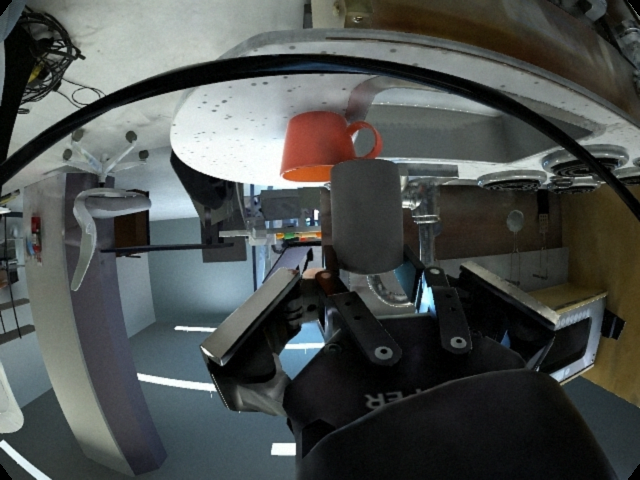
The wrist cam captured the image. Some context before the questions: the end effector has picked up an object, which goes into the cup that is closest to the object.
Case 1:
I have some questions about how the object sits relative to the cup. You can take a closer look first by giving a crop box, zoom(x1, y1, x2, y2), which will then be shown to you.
zoom(230, 70, 520, 360)
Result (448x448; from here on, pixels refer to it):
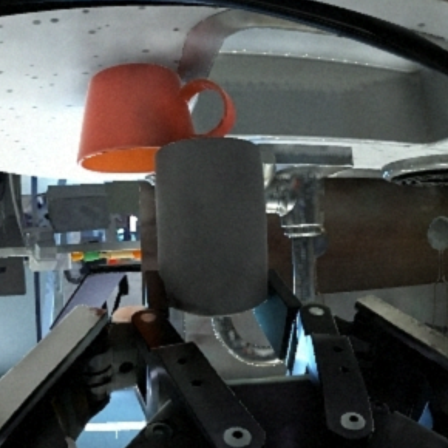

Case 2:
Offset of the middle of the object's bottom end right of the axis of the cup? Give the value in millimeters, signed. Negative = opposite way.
29.9

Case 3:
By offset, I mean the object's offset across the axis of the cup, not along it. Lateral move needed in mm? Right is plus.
-29.9 mm

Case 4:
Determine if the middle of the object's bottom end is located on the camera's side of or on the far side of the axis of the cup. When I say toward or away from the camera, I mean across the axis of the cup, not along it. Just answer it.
Camera's side

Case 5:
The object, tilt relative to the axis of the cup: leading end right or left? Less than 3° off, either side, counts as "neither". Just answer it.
neither

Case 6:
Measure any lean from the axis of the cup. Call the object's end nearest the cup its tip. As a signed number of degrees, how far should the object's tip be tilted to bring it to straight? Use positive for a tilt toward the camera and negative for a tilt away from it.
+3.4°

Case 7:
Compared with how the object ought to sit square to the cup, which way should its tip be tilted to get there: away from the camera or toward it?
Toward it
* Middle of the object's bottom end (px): [207, 153]
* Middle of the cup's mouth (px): [138, 162]
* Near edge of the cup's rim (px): [132, 149]
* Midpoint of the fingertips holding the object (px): [209, 286]
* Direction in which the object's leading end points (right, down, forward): [-0.03, -1.00, 0.03]
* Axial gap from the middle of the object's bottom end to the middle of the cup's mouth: 3.4 mm
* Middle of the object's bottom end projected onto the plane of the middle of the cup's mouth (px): [207, 144]
